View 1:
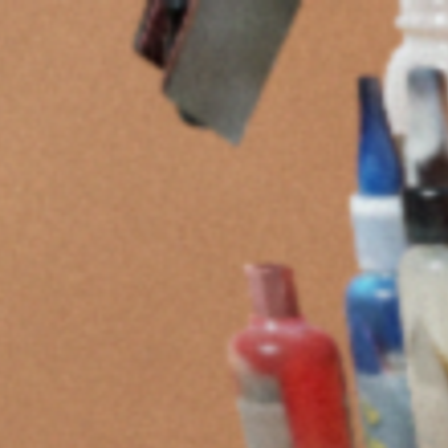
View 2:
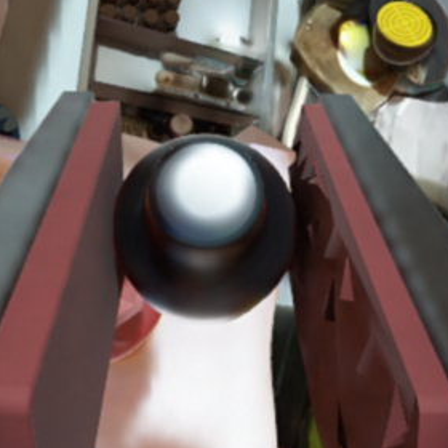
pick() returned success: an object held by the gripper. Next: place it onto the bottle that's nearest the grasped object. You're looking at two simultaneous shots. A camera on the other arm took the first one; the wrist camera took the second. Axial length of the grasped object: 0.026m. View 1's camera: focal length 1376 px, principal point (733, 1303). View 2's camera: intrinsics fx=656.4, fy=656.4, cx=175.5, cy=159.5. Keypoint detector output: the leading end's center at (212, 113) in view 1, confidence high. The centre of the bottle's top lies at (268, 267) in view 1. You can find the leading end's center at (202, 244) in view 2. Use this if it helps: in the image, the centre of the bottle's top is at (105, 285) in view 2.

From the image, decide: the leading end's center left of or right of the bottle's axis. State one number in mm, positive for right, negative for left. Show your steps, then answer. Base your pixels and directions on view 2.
Leading end at (202, 244), bottle at (105, 285)
Gap along the axis ≈ 36.1 mm
Pushed straight on, it lands at (137, 244)
Its miss has a component of 31.1 px right
Scale that way ≈ 5.74 px/mm
Offset = 31.1 / 5.74 = 5.4 mm
Answer: 5.4

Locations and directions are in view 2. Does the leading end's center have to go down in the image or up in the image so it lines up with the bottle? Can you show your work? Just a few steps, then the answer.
Leading end at (202, 244), bottle at (105, 285)
Gap along the axis ≈ 36.1 mm
Pushed straight on, it lands at (137, 244)
Its miss has a component of 40.9 px up in the image
Scale that way ≈ 5.91 px/mm
Offset = 40.9 / 5.91 = 6.9 mm
Answer: down

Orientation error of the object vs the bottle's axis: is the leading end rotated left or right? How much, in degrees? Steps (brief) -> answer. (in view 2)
Leading end at (202, 244)
20 mm back along its center line: (204, 211)
If it were straight, that would be at (271, 244)
The difference has a component of 61.1 px left
At about 10.24 px/mm, that's 61.1 / 10.24 = 6.0 mm
Its tail end leans asin(6.0 / 20) = 17° that way, so its leading end points right
Answer: 17 deg right

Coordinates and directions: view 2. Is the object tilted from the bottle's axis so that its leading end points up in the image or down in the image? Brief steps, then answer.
Leading end at (202, 244)
20 mm back along its center line: (204, 211)
If it were straight, that would be at (271, 244)
The difference has a component of 33.1 px up in the image
At about 11.0 px/mm, that's 33.1 / 11.0 = 3.0 mm
Its tail end leans asin(3.0 / 20) = 9° that way, so its leading end points down in the image
Answer: down
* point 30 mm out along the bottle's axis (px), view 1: (245, 141)
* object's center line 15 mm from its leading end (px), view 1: (195, 48)
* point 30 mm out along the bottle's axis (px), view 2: (146, 299)
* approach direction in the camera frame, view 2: [-0.27, 0.12, 0.95]
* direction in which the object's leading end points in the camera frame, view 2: [0.03, 0.27, 0.96]
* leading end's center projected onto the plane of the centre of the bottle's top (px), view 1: (241, 266)
